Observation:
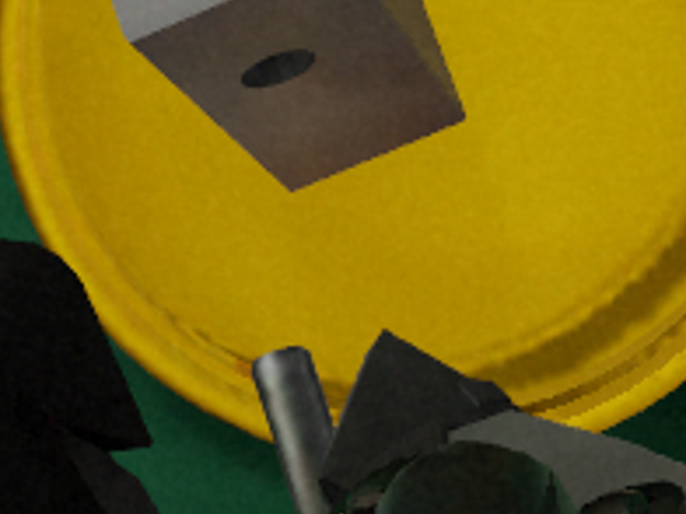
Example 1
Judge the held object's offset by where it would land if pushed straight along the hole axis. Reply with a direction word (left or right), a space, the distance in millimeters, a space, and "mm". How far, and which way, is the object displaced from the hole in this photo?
left 7.4 mm
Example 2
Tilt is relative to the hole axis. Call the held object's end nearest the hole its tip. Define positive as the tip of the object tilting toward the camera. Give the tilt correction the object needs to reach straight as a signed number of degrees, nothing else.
-7.3
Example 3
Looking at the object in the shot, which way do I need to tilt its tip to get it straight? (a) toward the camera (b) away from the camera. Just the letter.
b
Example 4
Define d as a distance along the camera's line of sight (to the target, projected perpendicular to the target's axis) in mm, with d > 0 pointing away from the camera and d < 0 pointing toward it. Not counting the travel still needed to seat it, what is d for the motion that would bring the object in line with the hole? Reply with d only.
2.6
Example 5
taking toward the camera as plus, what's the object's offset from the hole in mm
+2.6 mm
